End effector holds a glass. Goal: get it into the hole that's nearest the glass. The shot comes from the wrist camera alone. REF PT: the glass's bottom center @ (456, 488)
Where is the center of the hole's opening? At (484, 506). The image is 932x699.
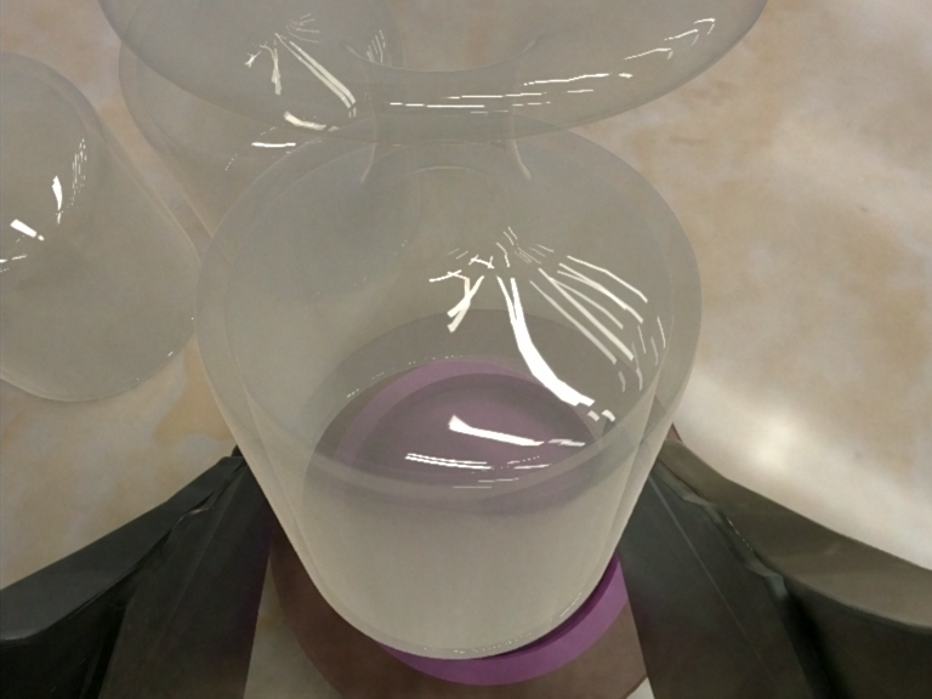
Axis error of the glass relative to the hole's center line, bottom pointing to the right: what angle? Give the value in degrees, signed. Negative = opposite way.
0

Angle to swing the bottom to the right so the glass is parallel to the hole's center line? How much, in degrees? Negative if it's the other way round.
0

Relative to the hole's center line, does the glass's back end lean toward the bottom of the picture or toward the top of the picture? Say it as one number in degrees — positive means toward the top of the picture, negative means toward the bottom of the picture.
+16

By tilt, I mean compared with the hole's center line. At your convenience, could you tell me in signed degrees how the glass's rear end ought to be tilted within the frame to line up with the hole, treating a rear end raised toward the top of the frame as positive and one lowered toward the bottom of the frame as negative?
-16°

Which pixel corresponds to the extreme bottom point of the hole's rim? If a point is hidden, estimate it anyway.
(485, 660)

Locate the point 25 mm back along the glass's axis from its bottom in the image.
(454, 428)

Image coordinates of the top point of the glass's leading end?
(457, 356)

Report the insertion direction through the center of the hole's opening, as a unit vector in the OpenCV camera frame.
[0.00, 0.35, 0.94]

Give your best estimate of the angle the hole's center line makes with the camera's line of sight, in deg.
8

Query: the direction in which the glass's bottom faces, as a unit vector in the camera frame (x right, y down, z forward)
[0.00, 0.59, 0.81]

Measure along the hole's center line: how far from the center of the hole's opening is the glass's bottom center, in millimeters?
Can't tell exactly from nearly end-on: about 23 to 42 mm. A look from the side would settle it.

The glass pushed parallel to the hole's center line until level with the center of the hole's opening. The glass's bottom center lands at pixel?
(457, 506)

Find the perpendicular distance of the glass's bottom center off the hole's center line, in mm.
6.5
